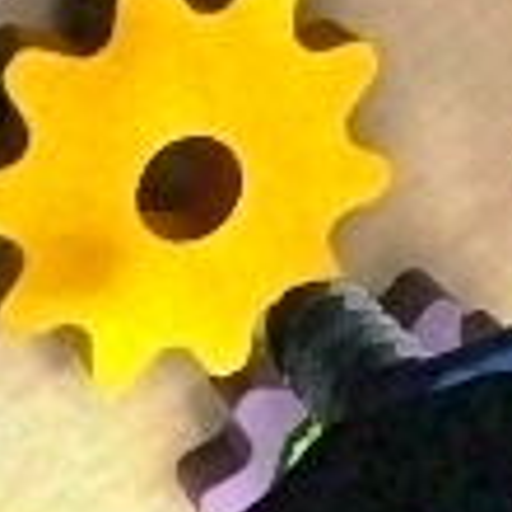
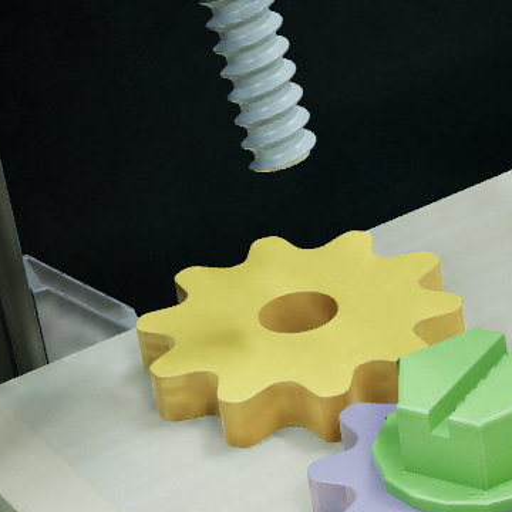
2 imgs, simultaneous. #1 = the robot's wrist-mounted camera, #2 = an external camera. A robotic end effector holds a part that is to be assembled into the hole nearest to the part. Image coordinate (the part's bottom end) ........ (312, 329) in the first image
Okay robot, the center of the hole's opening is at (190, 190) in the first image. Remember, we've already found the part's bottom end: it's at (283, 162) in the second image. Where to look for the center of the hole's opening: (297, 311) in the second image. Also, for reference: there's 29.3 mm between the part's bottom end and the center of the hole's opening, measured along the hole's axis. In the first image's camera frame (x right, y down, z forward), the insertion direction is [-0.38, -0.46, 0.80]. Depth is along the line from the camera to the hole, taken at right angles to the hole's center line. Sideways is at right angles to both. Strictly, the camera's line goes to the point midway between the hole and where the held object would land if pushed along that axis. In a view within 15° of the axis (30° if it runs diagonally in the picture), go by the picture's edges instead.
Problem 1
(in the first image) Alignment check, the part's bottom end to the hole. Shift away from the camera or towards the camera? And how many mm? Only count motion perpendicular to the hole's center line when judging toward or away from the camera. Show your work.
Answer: The first image: leading end at (312, 329), hole at (190, 190)
The second image: leading end at (283, 162), hole at (297, 311)
Let g be the gap along the axis, d the offset away from the first image's camera, and s the offset to the right in the first image
s ≈ -0.6 mm
In the first image it looks 18.6 mm out along the axis: 0.54 g + 0.84 d = 18.6
In the second image it looks 23.7 mm out along the axis: 0.86 g - 0.42 d + 0.28 s = 23.7
Solving: g = 29.4 mm, d = 3.3 mm
Answer: towards, 3.3 mm
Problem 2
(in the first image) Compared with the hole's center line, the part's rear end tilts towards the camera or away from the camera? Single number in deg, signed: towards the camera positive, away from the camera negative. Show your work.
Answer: If it were straight, the part would be seen about 40° from end-on
It's seen about 29° from end-on
Its rear end leans 40 - 29 = 11° towards the camera, so its leading end points away from the camera
Answer: 11
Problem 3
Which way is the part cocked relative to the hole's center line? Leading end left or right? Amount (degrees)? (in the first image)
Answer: right, 1 degree
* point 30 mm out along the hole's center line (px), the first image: (302, 309)
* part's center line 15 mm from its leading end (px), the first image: (366, 389)
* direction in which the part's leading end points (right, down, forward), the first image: [-0.25, -0.35, 0.90]
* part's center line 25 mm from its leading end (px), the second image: (240, 13)
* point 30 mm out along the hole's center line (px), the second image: (272, 151)
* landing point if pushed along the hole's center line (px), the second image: (307, 319)
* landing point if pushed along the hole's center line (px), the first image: (202, 211)
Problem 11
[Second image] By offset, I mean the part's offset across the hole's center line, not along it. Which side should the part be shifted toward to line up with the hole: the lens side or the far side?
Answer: the far side
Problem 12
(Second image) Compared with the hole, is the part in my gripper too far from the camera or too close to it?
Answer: It's too close to the camera.
